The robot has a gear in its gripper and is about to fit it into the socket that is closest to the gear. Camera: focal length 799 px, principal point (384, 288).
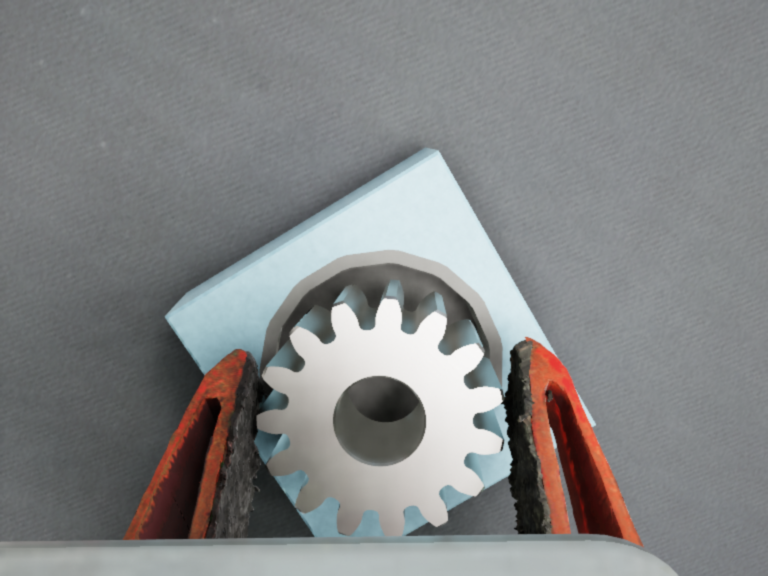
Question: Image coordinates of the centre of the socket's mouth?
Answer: (382, 370)

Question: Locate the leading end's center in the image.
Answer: (385, 385)

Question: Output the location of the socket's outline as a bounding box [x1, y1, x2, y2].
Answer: [273, 264, 489, 472]

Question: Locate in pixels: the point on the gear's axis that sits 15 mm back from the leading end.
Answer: (382, 405)

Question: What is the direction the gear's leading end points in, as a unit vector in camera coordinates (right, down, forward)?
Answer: [0.04, -0.12, 0.99]

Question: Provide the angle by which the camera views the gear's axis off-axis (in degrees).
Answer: 14.1

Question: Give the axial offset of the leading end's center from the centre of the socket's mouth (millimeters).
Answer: 6.5

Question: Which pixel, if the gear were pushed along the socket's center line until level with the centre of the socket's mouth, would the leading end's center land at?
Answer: (383, 375)

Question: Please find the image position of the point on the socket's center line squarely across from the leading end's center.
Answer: (384, 380)

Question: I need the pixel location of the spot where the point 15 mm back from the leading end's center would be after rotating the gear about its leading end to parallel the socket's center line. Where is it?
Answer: (389, 411)

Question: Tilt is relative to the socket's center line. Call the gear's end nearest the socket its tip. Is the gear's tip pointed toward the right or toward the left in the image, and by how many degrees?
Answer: Toward the right, 4.6°

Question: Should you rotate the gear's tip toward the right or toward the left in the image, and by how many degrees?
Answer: Toward the left, 4.6°

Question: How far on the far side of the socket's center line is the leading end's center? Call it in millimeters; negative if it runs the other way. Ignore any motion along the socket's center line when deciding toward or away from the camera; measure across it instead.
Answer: 1.0

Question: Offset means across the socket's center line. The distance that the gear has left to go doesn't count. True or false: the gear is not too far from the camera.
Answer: False

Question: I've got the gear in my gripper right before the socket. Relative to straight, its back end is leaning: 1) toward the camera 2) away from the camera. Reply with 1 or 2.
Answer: 1

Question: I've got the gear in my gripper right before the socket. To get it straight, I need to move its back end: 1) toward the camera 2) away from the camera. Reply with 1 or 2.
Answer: 2
